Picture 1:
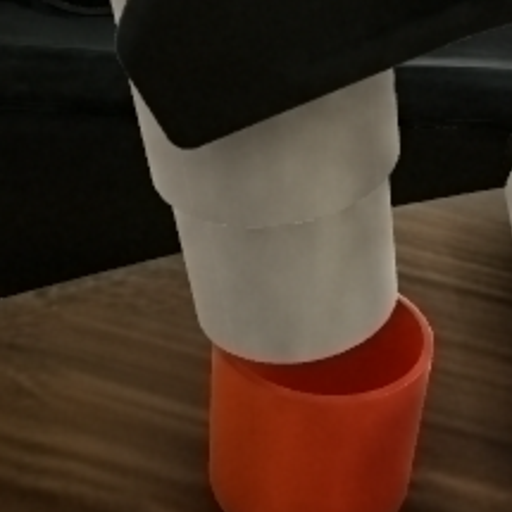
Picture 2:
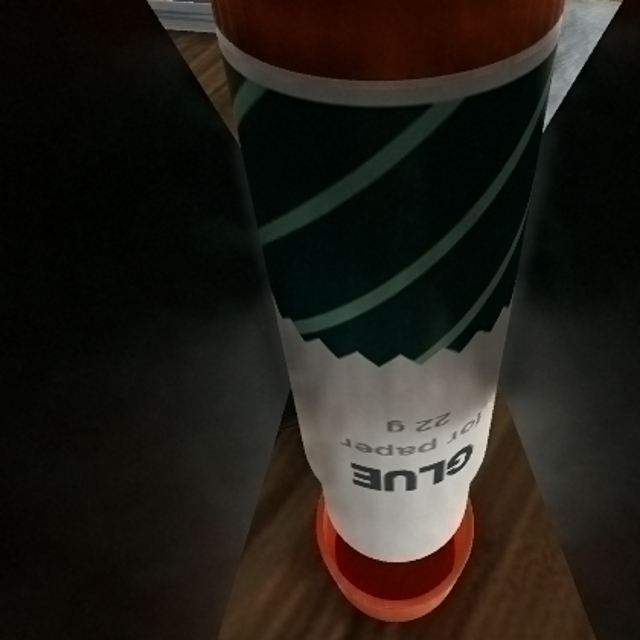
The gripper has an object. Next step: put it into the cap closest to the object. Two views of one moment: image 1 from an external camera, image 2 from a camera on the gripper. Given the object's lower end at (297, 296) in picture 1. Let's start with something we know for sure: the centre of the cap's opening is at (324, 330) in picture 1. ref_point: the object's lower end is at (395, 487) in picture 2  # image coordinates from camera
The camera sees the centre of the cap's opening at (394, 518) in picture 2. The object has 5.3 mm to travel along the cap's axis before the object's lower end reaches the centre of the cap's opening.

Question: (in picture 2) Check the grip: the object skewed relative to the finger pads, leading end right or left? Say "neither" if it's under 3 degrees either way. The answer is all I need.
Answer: neither
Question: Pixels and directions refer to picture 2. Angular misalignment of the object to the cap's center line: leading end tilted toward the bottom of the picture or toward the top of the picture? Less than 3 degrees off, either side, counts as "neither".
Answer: Down
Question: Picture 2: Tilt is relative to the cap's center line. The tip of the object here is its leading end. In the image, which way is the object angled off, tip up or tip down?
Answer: Tip down
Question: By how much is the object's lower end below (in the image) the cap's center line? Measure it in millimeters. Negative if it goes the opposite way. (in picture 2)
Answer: -3.7
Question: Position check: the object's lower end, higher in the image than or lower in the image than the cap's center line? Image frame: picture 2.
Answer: Higher
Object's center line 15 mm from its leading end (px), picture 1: (281, 189)
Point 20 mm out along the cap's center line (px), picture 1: (340, 187)
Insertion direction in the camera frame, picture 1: [-0.12, 0.79, 0.60]
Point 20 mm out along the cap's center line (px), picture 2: (394, 486)
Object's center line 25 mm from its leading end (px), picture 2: (393, 403)
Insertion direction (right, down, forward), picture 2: [0.04, 0.59, 0.81]
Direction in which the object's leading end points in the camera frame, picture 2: [0.04, 0.73, 0.68]
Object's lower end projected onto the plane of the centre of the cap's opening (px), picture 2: (395, 495)
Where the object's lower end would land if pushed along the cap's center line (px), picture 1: (294, 332)
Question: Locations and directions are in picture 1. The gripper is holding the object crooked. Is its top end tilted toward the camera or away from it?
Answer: toward
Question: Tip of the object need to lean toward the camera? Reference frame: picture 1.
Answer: Yes
